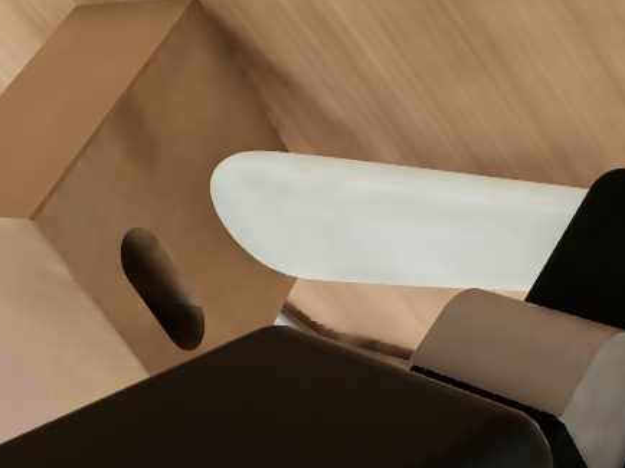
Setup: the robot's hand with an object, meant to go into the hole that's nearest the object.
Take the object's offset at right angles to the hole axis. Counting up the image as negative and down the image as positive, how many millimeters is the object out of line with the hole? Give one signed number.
-12.2 mm
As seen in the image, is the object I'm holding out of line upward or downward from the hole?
upward
